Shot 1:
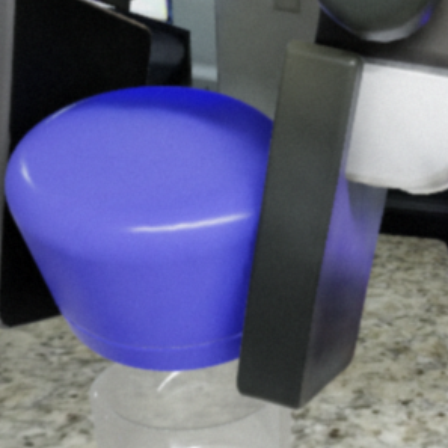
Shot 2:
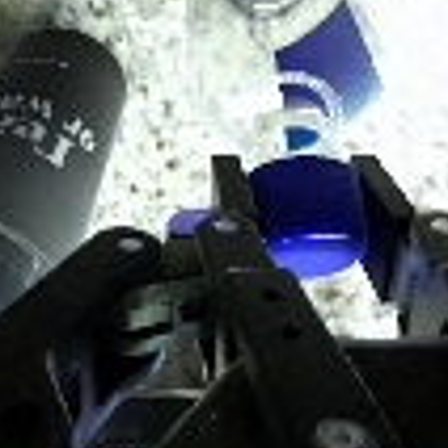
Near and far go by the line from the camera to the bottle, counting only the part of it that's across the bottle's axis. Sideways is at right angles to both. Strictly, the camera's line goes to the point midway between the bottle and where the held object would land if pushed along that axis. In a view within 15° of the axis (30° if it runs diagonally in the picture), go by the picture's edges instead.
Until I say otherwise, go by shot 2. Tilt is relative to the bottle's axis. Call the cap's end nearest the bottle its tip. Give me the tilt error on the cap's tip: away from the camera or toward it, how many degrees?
Toward the camera, 24°

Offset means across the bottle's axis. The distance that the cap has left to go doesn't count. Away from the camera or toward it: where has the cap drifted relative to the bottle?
Toward it
